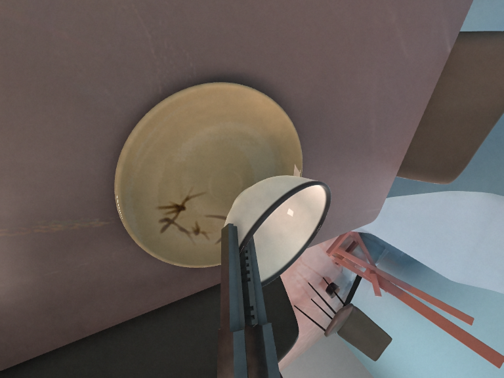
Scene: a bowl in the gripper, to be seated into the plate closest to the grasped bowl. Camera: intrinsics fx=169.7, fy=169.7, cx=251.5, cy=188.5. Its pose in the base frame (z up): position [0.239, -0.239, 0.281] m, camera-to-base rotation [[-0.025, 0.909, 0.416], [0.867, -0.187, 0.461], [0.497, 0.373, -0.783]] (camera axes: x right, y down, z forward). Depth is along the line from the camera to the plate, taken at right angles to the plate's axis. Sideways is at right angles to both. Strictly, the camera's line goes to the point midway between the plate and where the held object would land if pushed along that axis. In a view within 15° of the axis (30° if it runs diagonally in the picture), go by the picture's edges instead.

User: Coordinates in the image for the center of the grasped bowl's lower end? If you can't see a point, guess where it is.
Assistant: (249, 204)
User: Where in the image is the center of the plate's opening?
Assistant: (233, 191)
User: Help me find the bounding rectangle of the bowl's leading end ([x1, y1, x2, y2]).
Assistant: [230, 184, 266, 222]
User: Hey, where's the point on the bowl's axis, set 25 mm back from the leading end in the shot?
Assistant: (264, 217)
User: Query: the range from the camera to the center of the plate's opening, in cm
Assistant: 18.4 cm
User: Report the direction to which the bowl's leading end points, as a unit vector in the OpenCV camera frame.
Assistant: [-0.60, -0.48, 0.64]
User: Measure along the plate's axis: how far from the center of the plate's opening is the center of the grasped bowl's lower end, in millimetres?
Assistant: 11.4 mm
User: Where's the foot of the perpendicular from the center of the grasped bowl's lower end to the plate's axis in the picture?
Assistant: (238, 196)
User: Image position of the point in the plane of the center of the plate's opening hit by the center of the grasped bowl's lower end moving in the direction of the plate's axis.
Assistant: (244, 200)
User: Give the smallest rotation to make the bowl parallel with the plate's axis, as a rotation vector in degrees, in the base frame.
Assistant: [8, -9, 0]
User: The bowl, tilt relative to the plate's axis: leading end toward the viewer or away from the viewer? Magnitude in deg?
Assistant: 12° toward
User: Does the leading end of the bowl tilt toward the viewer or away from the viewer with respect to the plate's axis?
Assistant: toward
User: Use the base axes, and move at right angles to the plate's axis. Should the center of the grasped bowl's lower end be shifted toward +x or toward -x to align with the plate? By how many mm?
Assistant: 13.2 mm -x
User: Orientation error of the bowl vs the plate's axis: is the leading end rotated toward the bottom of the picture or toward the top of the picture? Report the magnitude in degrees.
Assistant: 0°
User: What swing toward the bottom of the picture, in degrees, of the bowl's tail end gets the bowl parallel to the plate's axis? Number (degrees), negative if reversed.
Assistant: 0
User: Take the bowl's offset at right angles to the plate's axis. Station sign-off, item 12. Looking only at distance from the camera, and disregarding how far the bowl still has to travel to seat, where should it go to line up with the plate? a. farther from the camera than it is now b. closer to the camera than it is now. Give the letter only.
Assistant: b
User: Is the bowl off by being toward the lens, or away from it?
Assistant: Away from the lens, 18.6 mm.
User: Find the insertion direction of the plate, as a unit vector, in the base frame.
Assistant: [0.00, 0.00, -1.00]
